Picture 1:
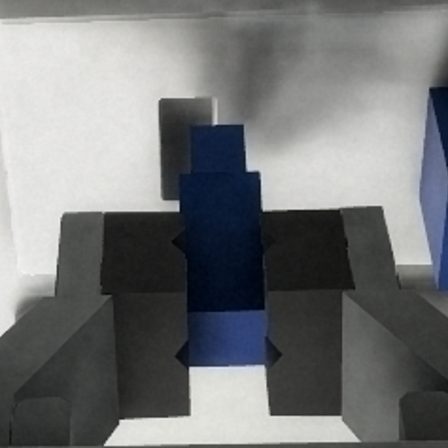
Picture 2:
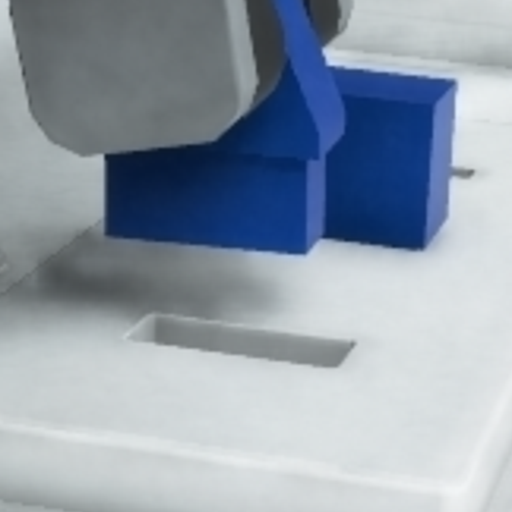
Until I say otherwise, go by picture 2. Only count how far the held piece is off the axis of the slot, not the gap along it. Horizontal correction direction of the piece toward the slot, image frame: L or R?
R
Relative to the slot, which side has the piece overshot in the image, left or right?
Left
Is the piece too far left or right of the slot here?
left
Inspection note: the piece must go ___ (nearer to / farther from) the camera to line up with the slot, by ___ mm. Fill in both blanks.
Nearer to, 5 mm
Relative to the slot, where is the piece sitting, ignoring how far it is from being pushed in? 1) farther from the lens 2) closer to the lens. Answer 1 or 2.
1
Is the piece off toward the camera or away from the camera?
away from the camera
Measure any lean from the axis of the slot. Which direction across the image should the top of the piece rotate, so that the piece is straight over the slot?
Right
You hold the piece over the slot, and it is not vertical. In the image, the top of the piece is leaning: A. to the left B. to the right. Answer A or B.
A
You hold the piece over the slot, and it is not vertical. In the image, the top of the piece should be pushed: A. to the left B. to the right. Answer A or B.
B
